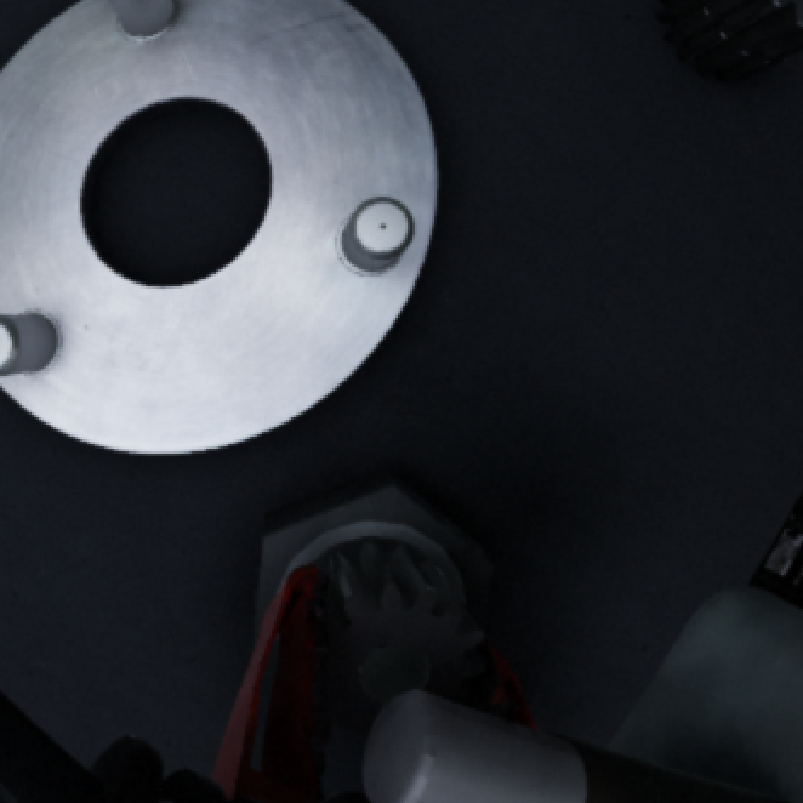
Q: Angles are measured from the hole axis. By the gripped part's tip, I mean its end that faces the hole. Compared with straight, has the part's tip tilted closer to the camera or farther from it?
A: Closer to the camera.
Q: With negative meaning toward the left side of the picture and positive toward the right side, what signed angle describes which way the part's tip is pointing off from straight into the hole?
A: -3°
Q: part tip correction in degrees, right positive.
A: 3
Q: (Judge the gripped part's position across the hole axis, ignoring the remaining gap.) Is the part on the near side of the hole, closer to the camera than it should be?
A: Yes
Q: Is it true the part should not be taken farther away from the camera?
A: No
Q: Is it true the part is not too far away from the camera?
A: Yes
